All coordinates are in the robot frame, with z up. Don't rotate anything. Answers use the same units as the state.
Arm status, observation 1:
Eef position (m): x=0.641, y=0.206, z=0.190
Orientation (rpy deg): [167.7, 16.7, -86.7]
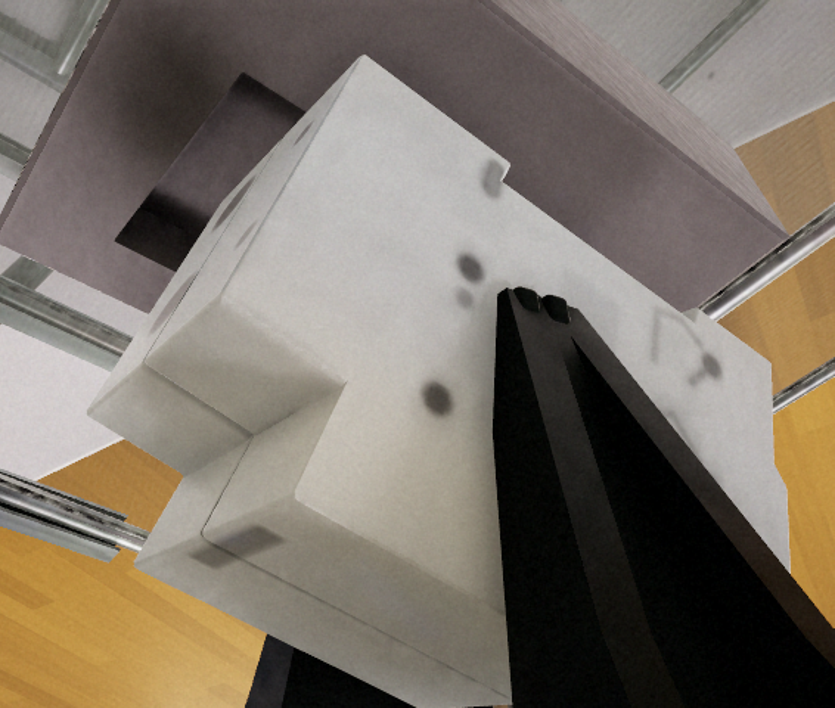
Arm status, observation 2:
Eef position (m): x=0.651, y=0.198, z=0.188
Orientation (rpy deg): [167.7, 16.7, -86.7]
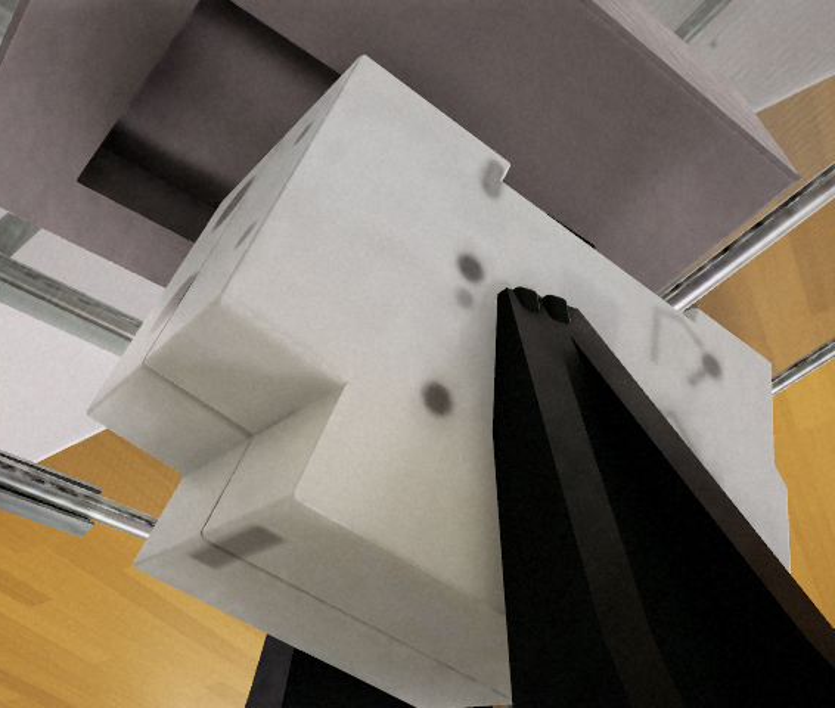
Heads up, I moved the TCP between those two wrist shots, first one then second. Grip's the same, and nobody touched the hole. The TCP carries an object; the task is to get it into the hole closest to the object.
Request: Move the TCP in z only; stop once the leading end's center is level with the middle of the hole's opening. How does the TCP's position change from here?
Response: x=0.000, y=0.000, z=-0.025

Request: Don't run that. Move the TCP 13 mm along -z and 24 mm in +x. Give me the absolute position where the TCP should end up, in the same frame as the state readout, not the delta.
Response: x=0.675, y=0.198, z=0.175
